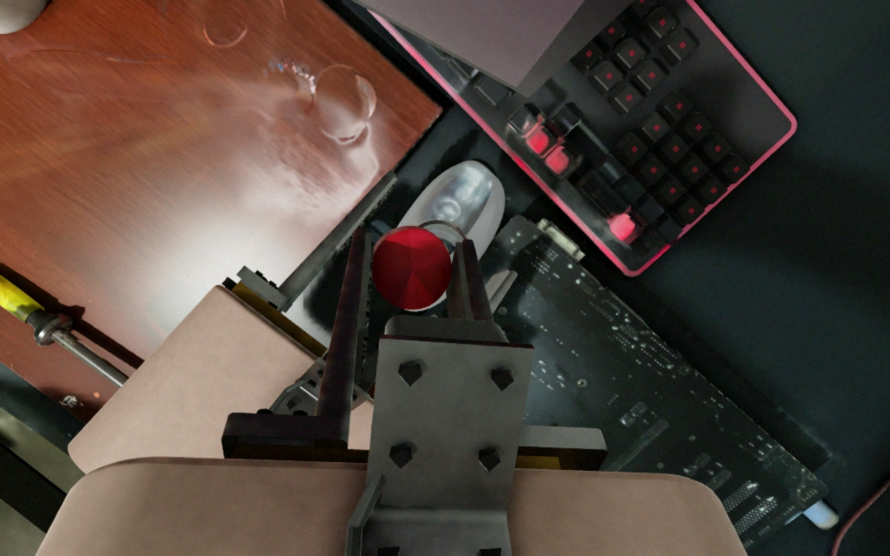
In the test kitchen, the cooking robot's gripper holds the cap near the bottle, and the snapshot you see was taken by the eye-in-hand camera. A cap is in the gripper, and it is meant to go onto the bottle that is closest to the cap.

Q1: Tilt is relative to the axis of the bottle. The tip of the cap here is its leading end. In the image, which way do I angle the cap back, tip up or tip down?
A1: Tip up

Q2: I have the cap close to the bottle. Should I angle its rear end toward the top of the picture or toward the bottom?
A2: Bottom

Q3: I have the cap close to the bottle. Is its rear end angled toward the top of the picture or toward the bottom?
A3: Top

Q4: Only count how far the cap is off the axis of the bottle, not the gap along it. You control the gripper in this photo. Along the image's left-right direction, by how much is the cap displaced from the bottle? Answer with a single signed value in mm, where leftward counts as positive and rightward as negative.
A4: +10.1 mm

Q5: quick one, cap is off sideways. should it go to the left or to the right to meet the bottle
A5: to the right

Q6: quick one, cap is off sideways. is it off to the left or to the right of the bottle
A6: to the left

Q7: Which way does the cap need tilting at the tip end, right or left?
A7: Right

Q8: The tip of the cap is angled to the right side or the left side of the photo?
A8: It is angled to the left side.
